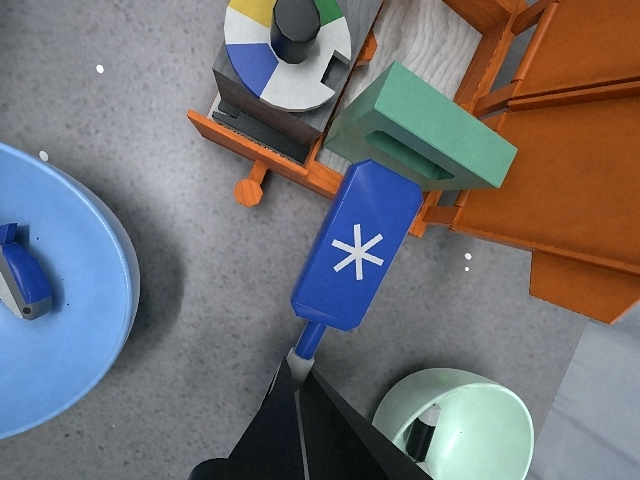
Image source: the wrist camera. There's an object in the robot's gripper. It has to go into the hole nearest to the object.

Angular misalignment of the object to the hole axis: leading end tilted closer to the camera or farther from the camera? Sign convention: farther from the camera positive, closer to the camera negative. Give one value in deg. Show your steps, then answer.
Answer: If it were straight, the object would be seen about 73° from end-on
It's seen about 79° from end-on
Its rear end leans 79 - 73 = 6° farther from the camera, so its leading end points closer to the camera
Answer: -6
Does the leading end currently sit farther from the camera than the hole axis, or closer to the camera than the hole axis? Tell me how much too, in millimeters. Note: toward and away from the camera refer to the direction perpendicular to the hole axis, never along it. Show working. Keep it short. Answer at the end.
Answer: Leading end at (392, 172), hole at (409, 157)
Gap along the axis ≈ 8.9 mm
Pushed straight in, it lands at (399, 155)
Its miss has a component of 1.3 px farther from the camera
Scale that way ≈ 0.79 px/mm
Offset = 1.3 / 0.79 = 1.6 mm
Answer: 1.6 mm farther
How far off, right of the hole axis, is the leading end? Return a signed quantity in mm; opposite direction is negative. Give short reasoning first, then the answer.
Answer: Leading end at (392, 172), hole at (409, 157)
Gap along the axis ≈ 8.9 mm
Pushed straight in, it lands at (399, 155)
Its miss has a component of 9.5 px left
Scale that way ≈ 2.11 px/mm
Offset = 9.5 / 2.11 = 4.5 mm
Answer: -4.5
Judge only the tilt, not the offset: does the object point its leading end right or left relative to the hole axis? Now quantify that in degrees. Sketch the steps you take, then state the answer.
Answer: Leading end at (392, 172)
50 mm back along its center line: (347, 263)
If it were straight, that would be at (349, 265)
The difference has a component of 2.7 px left
At about 2.01 px/mm, that's 2.7 / 2.01 = 1.3 mm
Its rear end leans asin(1.3 / 50) = 1° that way, so its leading end points right
Answer: 1 deg right
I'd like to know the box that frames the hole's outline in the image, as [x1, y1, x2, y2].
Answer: [361, 128, 458, 180]
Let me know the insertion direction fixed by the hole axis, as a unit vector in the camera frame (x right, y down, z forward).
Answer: [0.41, -0.91, -0.03]
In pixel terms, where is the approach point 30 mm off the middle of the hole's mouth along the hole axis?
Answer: (382, 215)
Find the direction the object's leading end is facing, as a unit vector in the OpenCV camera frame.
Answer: [0.42, -0.90, -0.14]
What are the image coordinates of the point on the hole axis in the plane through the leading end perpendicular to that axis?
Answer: (401, 174)
